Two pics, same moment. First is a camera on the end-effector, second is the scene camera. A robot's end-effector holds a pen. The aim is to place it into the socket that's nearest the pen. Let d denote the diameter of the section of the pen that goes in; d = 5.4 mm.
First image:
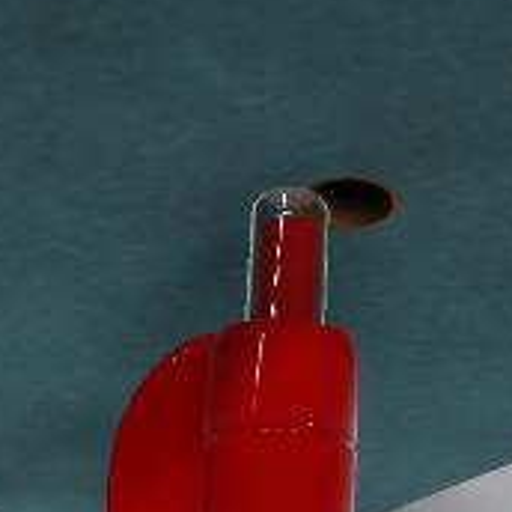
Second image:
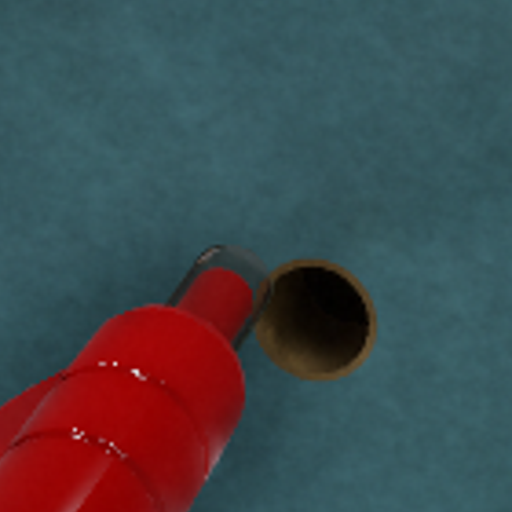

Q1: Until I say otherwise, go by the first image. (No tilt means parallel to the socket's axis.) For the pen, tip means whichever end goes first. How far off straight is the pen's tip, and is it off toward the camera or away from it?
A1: 12°, toward the camera

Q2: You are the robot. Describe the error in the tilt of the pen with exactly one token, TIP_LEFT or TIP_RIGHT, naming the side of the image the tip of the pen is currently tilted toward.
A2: TIP_RIGHT

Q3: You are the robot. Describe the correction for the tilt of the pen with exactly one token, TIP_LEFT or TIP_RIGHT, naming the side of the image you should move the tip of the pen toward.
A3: TIP_LEFT

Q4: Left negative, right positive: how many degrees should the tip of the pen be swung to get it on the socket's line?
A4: -6°

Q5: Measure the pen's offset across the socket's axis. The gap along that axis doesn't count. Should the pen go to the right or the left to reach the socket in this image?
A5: The right

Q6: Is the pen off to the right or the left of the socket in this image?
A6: The left

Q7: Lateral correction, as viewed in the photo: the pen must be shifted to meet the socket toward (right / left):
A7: Right

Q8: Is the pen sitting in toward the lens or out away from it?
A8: in

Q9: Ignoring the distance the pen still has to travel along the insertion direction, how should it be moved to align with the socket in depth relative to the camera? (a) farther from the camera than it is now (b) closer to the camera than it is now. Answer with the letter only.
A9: a

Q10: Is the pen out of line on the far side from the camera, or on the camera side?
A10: On the camera side, 4.0 mm.
